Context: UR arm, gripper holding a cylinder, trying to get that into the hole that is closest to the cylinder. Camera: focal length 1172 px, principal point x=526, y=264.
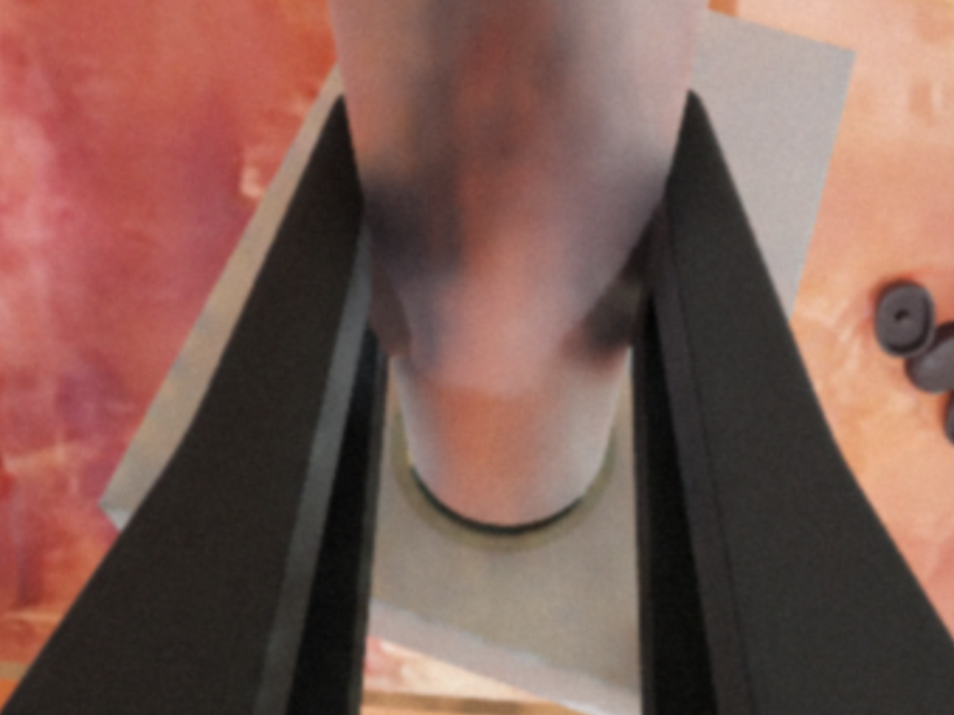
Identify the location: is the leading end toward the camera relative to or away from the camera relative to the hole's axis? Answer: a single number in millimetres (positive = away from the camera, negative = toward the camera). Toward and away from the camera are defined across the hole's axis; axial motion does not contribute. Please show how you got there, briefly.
Leading end at x=507, y=426, hole at x=503, y=441
Gap along the axis ≈ 24.7 mm
Pushed straight in, it lands at x=501, y=497
Its miss has a component of 55.7 px toward the camera
Scale that way ≈ 7.23 px/mm
Offset = 55.7 / 7.23 = 7.7 mm
So: -7.7

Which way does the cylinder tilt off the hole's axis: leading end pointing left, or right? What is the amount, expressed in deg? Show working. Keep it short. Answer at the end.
Leading end at x=507, y=426
50 mm back along its center line: x=513, y=178
If it were straight, that would be at x=530, y=179
The difference has a component of 17.0 px left
At about 13.3 px/mm, that's 17.0 / 13.3 = 1.3 mm
Its tail end leans asin(1.3 / 50) = 1° that way, so its leading end points right
So: 1° right

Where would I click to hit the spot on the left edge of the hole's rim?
x=407, y=432

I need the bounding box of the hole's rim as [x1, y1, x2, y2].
[407, 354, 599, 536]

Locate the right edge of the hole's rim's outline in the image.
x=599, y=449

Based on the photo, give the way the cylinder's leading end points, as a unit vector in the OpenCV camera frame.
[-0.02, 0.49, 0.87]

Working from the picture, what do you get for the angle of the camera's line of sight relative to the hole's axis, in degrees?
21

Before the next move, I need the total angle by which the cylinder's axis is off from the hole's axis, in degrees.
1
